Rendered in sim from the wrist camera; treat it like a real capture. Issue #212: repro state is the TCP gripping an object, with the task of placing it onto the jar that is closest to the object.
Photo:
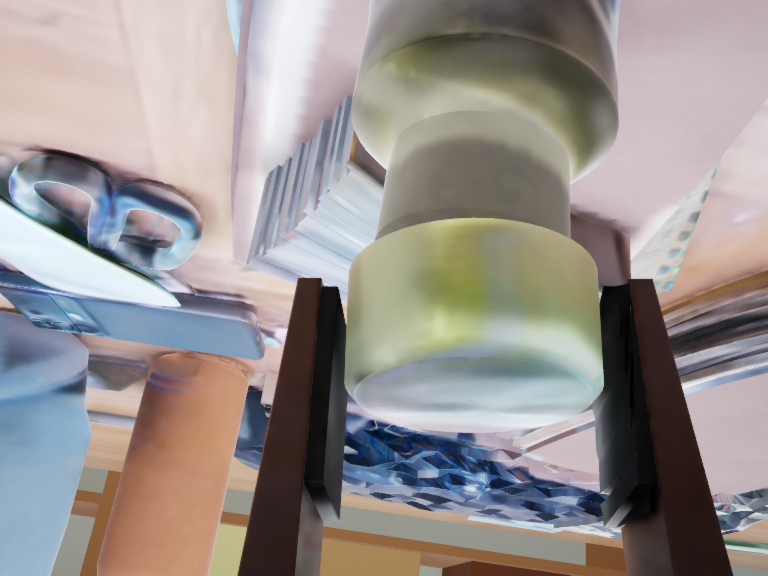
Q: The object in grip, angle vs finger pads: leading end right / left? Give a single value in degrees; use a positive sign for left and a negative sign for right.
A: 0
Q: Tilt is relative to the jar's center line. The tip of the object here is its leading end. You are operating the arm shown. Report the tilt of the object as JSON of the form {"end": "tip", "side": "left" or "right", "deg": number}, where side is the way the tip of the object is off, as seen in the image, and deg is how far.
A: {"end": "tip", "side": "left", "deg": 5}
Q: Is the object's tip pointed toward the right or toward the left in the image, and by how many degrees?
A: Toward the left, 5°
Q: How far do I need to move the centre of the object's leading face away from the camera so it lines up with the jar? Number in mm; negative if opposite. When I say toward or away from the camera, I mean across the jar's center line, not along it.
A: 3
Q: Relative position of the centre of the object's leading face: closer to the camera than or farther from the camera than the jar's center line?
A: Closer
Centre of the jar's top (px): (470, 258)
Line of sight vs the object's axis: 64°
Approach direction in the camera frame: [0.12, -0.90, 0.42]
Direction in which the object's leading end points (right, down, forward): [0.03, -0.90, 0.44]
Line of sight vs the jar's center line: 62°
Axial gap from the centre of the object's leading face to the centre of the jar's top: 7 mm
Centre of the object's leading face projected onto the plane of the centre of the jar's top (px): (473, 252)
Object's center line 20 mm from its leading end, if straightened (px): (462, 384)
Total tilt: 5°
